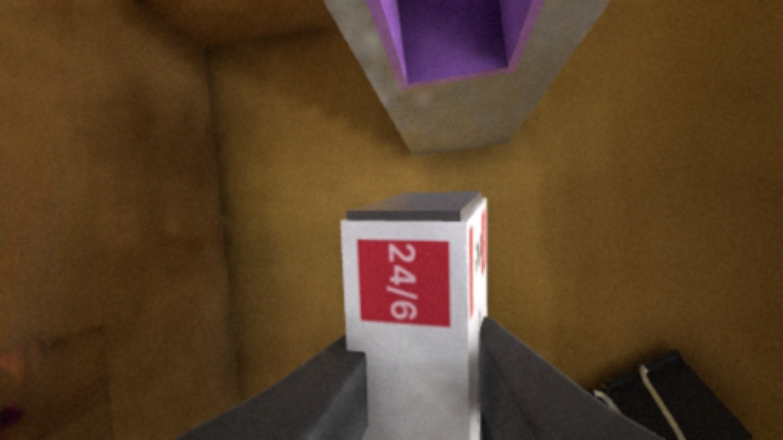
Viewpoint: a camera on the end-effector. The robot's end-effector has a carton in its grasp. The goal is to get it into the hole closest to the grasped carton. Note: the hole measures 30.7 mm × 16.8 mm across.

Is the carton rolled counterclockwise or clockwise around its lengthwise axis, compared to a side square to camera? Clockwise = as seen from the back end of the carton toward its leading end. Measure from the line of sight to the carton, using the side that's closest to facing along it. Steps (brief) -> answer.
Across its leading end, its midline runs from [377, 199] to [479, 198]
Square to the camera, that would run from [375, 200] to [479, 197]
So it's rolled about 12° counterclockwise
=> counterclockwise
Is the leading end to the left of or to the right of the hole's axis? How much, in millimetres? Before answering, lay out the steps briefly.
Leading end at [426, 199], hole at [458, 36]
Gap along the axis ≈ 20.6 mm
Pushed straight in, it lands at [409, 56]
Its miss has a component of 50.8 px left
Scale that way ≈ 7.37 px/mm
Offset = 50.8 / 7.37 = 6.9 mm
=> 6.9 mm left
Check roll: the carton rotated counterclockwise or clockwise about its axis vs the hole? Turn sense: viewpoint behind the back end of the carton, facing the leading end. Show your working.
Across its leading end, its midline runs from [377, 199] to [479, 198]
Matched to the hole, that would run from [375, 200] to [479, 198]
So it's rolled about 9° counterclockwise
=> counterclockwise
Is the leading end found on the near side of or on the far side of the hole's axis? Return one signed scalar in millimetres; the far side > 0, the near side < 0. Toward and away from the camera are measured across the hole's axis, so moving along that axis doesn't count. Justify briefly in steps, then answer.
Leading end at [426, 199], hole at [458, 36]
Gap along the axis ≈ 20.6 mm
Pushed straight in, it lands at [409, 56]
Its miss has a component of 10.5 px to the far side
Scale that way ≈ 2.98 px/mm
Offset = 10.5 / 2.98 = 3.5 mm
=> 3.5
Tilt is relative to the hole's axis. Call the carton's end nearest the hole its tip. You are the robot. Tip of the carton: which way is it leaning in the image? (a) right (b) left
a
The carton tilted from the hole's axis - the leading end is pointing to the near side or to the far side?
near side
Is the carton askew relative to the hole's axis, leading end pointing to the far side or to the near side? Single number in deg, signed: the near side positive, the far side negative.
8
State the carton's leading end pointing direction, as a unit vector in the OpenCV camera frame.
[-0.03, -0.99, -0.13]
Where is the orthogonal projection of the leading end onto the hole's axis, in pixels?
[477, 190]
